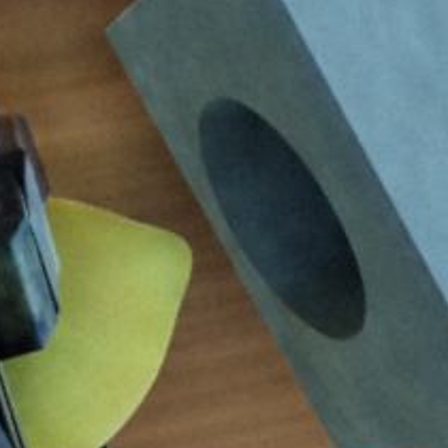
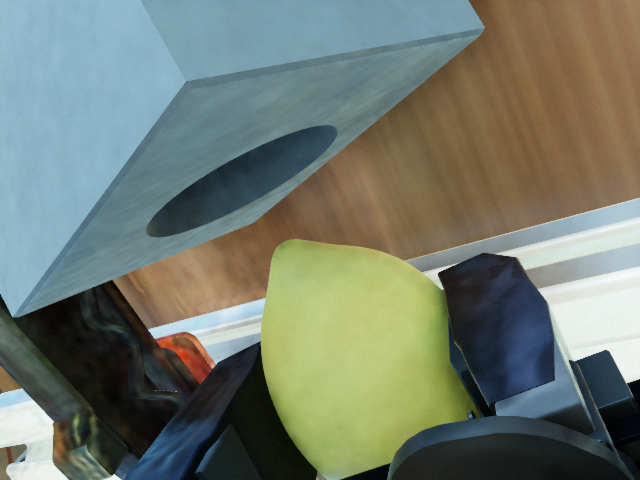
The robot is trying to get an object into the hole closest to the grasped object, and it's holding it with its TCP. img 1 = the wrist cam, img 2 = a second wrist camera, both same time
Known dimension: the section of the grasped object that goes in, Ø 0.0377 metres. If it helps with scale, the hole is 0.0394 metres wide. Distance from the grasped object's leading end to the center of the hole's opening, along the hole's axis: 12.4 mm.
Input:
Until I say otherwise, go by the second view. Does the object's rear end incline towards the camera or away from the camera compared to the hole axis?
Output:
Away
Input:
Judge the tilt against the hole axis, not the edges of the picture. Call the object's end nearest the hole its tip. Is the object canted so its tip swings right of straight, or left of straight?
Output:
Left
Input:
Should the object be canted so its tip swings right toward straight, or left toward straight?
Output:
Right
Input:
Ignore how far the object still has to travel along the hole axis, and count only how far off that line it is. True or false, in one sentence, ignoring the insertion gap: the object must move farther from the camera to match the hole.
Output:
False, it must not move farther from the camera.
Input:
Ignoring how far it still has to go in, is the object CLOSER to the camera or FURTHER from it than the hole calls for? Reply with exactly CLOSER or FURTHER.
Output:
FURTHER
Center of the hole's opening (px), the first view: [277, 221]
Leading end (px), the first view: [189, 247]
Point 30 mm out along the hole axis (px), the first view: [100, 326]
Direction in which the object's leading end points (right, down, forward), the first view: [0.89, -0.45, 0.06]
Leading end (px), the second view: [281, 243]
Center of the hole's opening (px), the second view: [244, 183]
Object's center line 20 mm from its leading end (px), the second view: [342, 327]
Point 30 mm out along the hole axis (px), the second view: [325, 327]
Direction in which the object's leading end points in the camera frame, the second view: [-0.59, -0.80, -0.09]
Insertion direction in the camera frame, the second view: [-0.49, -0.87, 0.08]
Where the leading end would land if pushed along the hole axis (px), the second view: [249, 186]
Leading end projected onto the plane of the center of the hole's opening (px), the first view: [260, 205]
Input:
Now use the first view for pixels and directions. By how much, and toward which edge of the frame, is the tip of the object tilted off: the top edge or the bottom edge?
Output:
4° toward the bottom edge
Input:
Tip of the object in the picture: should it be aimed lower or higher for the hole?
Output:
higher
